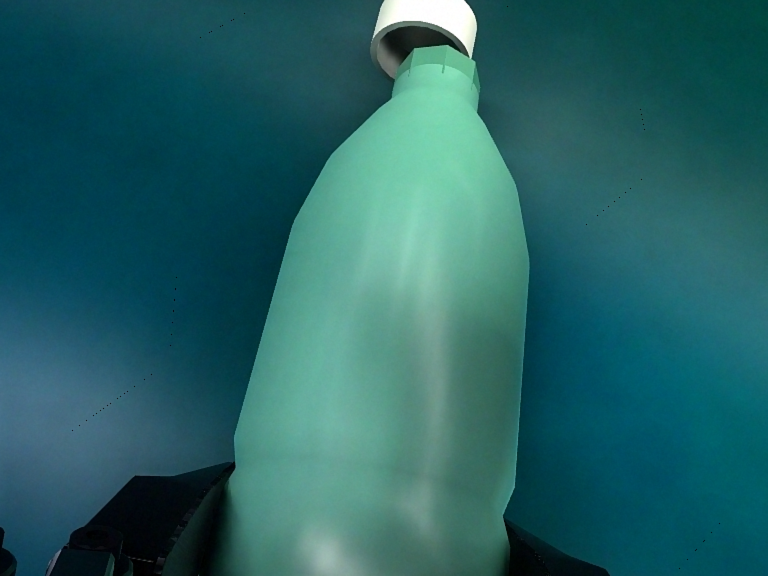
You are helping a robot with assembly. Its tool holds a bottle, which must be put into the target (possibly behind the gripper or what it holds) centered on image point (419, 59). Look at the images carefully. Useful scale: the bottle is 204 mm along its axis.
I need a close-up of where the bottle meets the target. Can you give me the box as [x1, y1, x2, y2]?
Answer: [180, 0, 600, 420]
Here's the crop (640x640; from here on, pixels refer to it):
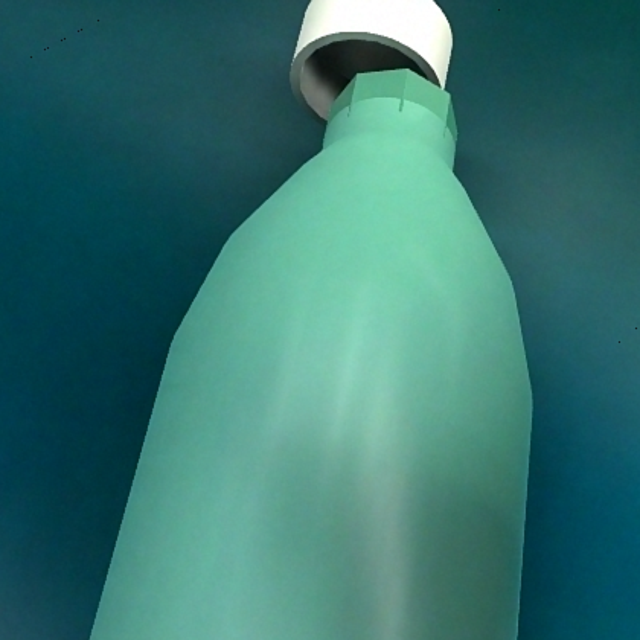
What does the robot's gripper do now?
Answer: Tilt the bottle's tail end 7 degrees away from the camera, pivoting on its leading end. Move the bottle 0.007 m left. Then slide it straight in.
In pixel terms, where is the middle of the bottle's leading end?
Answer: [394, 118]
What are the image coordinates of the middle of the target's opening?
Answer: [365, 90]
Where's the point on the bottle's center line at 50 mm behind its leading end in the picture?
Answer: [358, 327]
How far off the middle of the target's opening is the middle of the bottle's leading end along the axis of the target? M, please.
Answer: 0.006 m
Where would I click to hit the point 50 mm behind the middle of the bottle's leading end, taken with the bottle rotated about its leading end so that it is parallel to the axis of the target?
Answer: [347, 342]
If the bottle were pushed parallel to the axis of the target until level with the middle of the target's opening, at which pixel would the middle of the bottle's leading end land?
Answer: [399, 96]
